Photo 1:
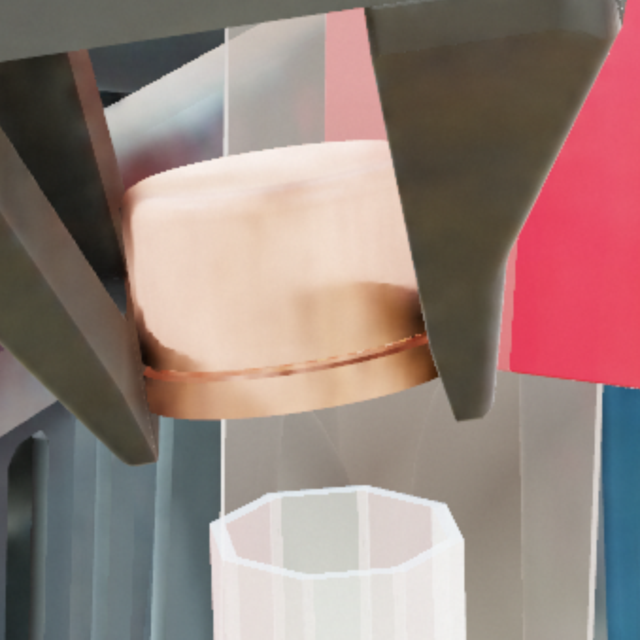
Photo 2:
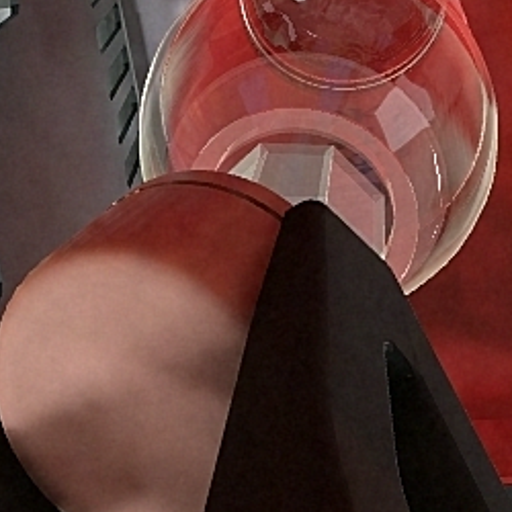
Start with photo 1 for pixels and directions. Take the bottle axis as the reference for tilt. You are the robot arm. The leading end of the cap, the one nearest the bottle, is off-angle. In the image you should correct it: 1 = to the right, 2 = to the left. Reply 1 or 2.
2
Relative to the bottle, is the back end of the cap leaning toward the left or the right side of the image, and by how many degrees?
Toward the left side, 7 degrees
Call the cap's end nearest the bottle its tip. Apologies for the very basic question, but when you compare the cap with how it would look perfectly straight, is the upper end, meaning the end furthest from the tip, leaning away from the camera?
Yes
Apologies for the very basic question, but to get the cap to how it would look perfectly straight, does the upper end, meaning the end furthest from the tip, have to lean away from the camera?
No
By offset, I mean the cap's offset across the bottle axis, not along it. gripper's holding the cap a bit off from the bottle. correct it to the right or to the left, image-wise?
to the right
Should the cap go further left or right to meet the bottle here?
right
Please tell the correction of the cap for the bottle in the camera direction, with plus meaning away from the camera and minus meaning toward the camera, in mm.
-6.8 mm
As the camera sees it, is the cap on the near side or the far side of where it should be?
the far side
